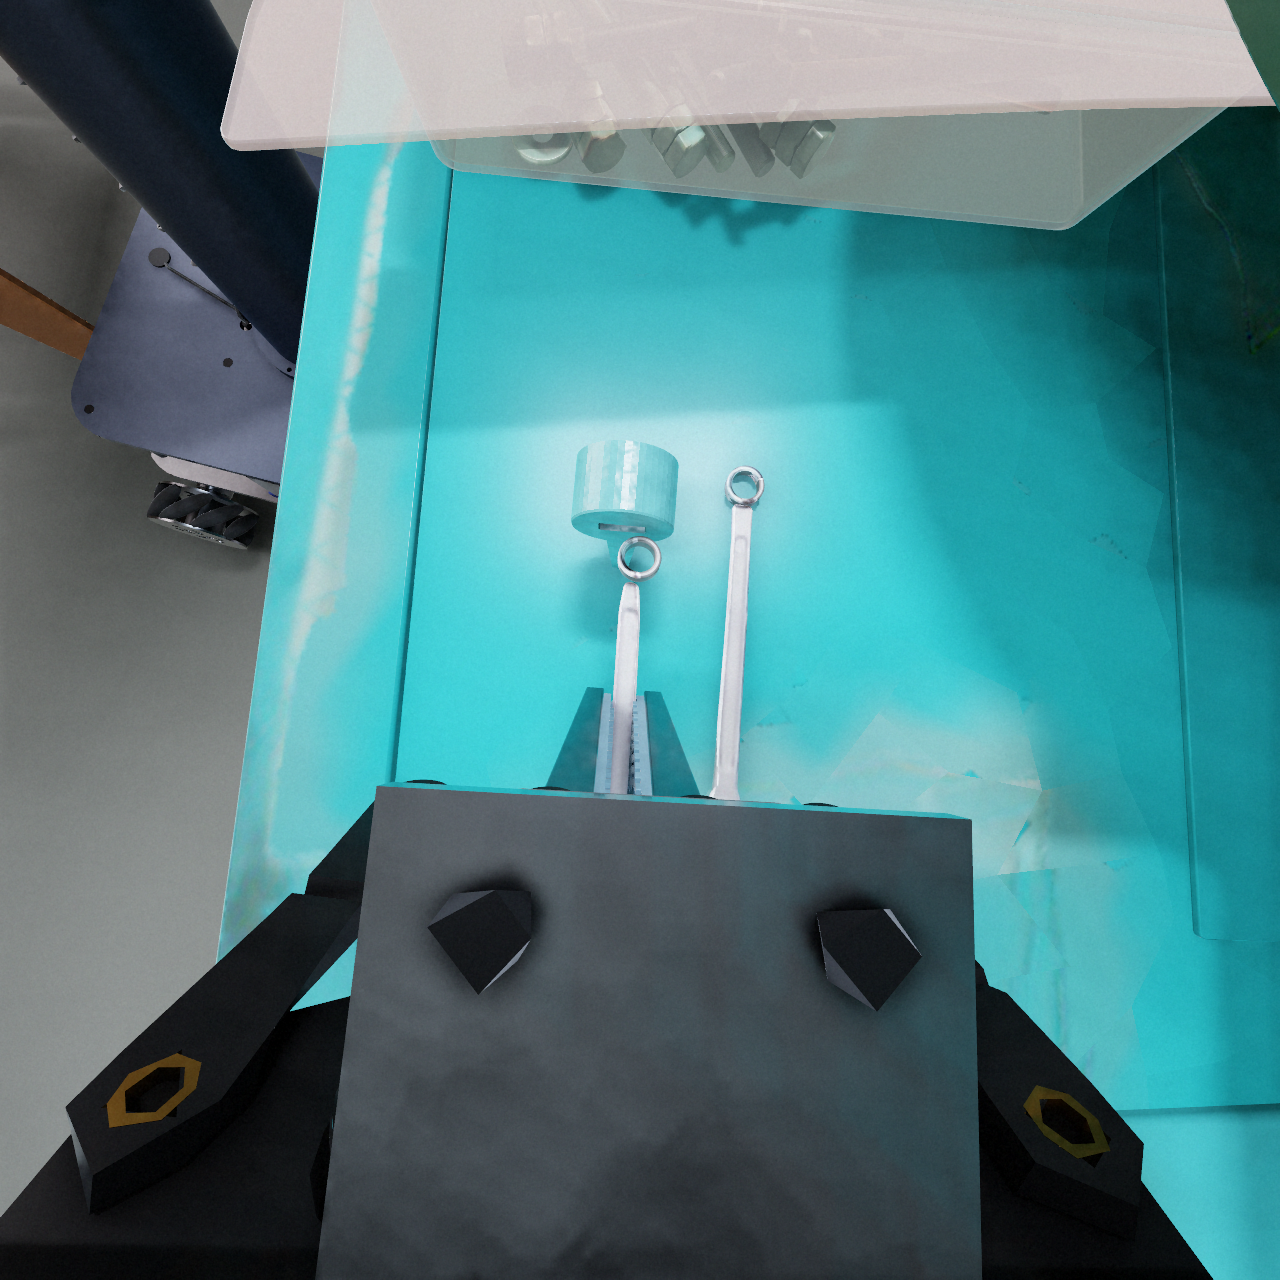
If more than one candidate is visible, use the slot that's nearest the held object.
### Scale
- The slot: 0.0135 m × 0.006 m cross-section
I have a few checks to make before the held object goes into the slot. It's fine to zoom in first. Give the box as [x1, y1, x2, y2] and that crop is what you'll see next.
[560, 450, 790, 680]
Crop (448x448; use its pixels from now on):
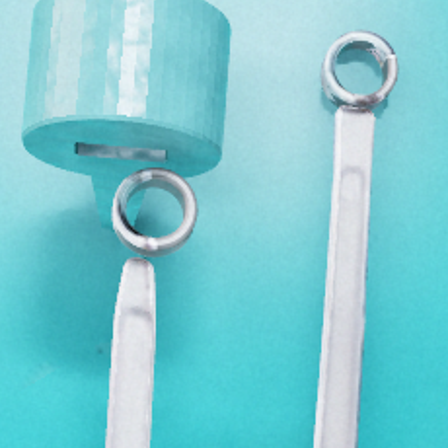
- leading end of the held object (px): (157, 171)
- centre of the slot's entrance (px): (121, 152)
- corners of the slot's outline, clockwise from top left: (74, 142), (169, 150), (167, 163), (74, 154)
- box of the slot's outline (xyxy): [74, 142, 169, 163]
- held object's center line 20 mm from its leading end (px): (148, 307)
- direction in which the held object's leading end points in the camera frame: [0.06, -0.98, 0.19]
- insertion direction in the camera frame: [0.08, -0.99, 0.12]
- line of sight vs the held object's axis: 69°
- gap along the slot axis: 2 mm
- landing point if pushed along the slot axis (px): (158, 155)
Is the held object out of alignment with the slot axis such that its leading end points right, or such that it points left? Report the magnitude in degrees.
1° left
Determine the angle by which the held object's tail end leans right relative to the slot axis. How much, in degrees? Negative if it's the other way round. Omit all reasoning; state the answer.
1
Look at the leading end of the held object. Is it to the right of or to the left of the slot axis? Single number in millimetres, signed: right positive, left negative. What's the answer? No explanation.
5
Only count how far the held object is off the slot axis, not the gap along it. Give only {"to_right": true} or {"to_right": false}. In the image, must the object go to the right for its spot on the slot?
{"to_right": false}
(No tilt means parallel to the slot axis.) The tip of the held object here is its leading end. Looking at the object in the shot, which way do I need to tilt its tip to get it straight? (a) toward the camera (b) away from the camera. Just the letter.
a
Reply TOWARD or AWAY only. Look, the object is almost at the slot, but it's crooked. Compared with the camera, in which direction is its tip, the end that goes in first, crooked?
AWAY
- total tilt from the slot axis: 5°
